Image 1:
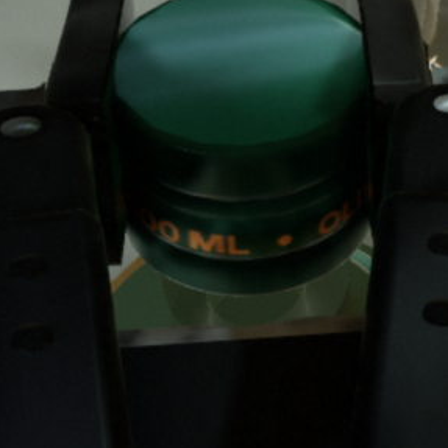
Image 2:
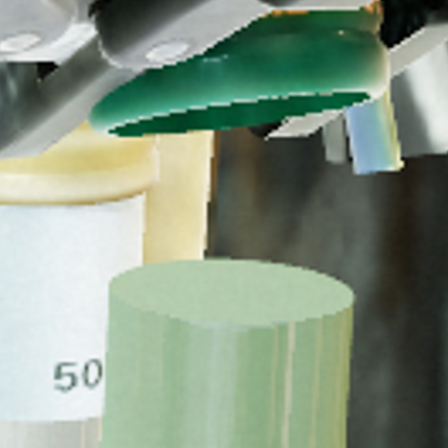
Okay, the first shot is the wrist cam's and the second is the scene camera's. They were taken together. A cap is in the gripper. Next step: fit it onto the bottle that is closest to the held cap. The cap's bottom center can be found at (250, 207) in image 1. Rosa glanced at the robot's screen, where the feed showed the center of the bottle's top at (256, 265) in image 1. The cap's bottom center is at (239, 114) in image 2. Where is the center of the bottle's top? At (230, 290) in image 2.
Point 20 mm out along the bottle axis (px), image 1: (250, 202)
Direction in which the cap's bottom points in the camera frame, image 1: [-0.03, 0.79, 0.61]
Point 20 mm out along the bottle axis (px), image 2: (240, 101)
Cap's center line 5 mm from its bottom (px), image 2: (233, 65)
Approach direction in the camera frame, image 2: [-0.01, 0.96, 0.29]
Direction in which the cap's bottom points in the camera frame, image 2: [0.12, 0.99, -0.05]
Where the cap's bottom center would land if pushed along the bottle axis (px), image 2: (230, 290)
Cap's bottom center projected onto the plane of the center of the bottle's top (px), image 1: (255, 266)

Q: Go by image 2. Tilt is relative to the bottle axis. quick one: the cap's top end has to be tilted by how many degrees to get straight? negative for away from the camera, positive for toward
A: +18°

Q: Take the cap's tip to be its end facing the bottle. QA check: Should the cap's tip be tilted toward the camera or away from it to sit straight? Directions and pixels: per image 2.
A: The tip should be tilted 18° away from the camera.

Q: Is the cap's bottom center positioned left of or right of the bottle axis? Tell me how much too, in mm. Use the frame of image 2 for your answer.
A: 0.0 mm

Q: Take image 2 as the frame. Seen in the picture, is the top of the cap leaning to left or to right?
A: left

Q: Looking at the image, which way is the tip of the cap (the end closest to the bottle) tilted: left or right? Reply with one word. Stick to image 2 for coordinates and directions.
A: right

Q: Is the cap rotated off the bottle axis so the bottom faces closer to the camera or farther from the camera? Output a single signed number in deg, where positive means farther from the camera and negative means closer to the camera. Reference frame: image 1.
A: -21

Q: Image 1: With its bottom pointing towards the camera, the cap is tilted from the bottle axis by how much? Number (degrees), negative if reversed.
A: 21
